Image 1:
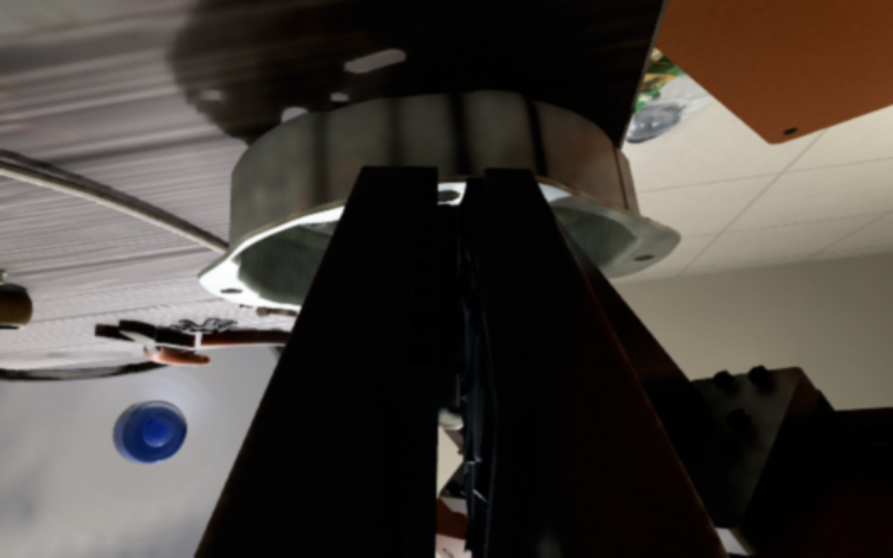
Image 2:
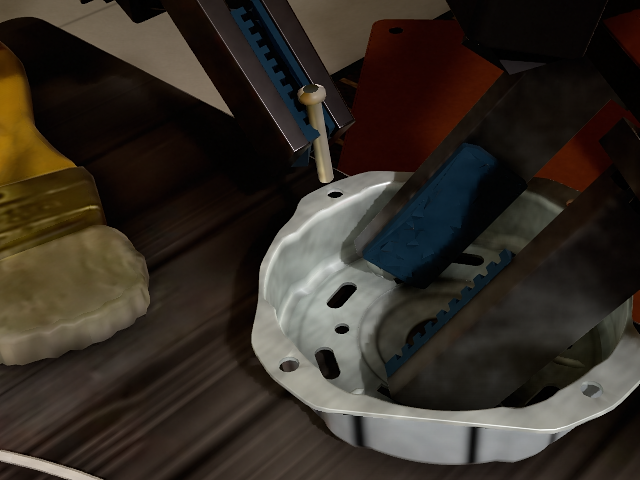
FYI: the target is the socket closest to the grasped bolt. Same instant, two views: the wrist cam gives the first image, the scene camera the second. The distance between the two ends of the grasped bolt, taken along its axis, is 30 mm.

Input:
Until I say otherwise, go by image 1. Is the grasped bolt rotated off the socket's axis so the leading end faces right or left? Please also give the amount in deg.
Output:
Right, 5°
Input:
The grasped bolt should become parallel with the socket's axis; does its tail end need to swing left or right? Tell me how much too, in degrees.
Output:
Right, 5°
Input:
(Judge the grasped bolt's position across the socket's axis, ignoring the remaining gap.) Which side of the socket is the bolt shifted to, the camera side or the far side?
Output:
The camera side, 3 mm.
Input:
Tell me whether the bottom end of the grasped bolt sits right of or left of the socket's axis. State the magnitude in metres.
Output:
0.000 m
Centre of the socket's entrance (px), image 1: (444,196)
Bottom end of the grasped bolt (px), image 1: (444,207)
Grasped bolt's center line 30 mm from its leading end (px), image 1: (442,427)
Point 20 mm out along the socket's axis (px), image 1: (457,330)
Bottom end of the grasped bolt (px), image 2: (326,179)
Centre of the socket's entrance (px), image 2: (335,193)
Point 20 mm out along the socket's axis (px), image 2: (330,132)
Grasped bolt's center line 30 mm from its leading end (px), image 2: (310,89)
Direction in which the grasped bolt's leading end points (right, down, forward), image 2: [0.14, 0.73, 0.67]
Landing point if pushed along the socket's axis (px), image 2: (327,188)
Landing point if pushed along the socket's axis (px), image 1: (442,187)
